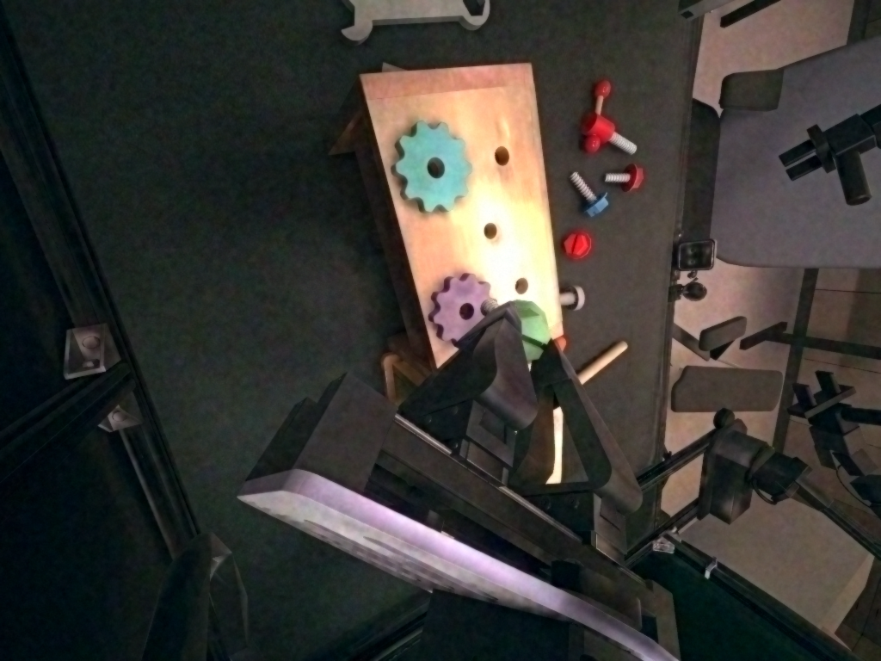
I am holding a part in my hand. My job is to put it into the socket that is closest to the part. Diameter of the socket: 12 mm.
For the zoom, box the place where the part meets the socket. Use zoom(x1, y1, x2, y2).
zoom(430, 240, 530, 340)
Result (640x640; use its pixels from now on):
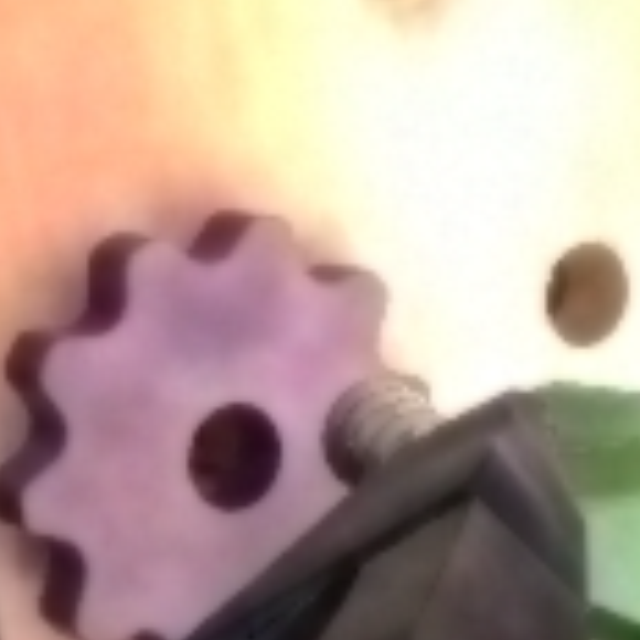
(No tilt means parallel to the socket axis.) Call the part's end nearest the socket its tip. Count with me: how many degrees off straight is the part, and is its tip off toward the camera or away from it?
13 degrees, away from the camera.
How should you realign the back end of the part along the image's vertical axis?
Tilt it up
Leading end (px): (369, 426)
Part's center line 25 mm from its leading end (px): (459, 501)
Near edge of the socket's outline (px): (190, 446)
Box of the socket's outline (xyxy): [189, 403, 281, 510]
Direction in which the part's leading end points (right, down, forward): [-0.20, -0.34, 0.92]
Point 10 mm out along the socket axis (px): (285, 471)
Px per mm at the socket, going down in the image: 9.1
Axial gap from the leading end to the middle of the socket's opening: 21 mm
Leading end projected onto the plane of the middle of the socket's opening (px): (258, 400)
